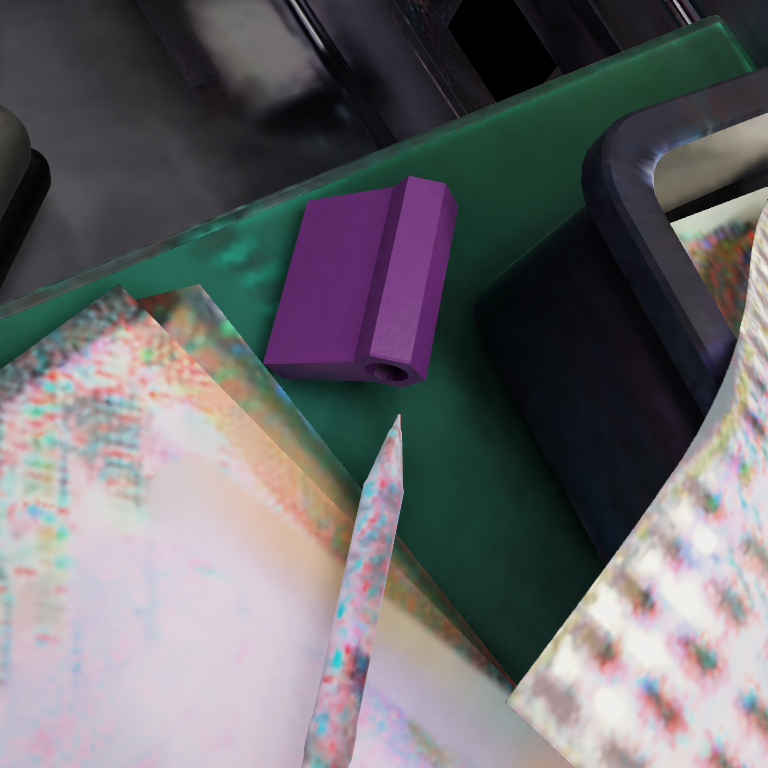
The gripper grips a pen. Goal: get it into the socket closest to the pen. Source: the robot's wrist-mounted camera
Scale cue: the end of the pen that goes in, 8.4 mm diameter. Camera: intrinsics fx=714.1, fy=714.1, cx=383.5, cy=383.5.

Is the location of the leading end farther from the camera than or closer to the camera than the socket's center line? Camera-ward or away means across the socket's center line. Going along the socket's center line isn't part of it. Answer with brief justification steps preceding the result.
Leading end at [399, 414], socket at [386, 372]
Gap along the axis ≈ 7.9 mm
Pushed straight in, it lands at [405, 380]
Its miss has a component of 4.3 px farther from the camera
Scale that way ≈ 1.65 px/mm
Offset = 4.3 / 1.65 = 2.6 mm
Answer: farther

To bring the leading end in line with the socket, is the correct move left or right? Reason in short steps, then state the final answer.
Leading end at [399, 414], socket at [386, 372]
Gap along the axis ≈ 7.9 mm
Pushed straight in, it lands at [405, 380]
Its miss has a component of 20.6 px right
Scale that way ≈ 4.66 px/mm
Offset = 20.6 / 4.66 = 4.4 mm
Answer: left

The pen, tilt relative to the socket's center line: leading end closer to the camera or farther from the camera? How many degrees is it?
1° closer

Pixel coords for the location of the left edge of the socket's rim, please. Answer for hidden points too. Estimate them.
[364, 367]

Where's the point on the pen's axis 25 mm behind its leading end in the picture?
[375, 531]

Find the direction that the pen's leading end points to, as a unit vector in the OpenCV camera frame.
[0.20, -0.92, 0.33]

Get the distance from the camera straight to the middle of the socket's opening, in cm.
15.2 cm

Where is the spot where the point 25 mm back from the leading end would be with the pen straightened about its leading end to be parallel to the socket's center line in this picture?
[376, 531]
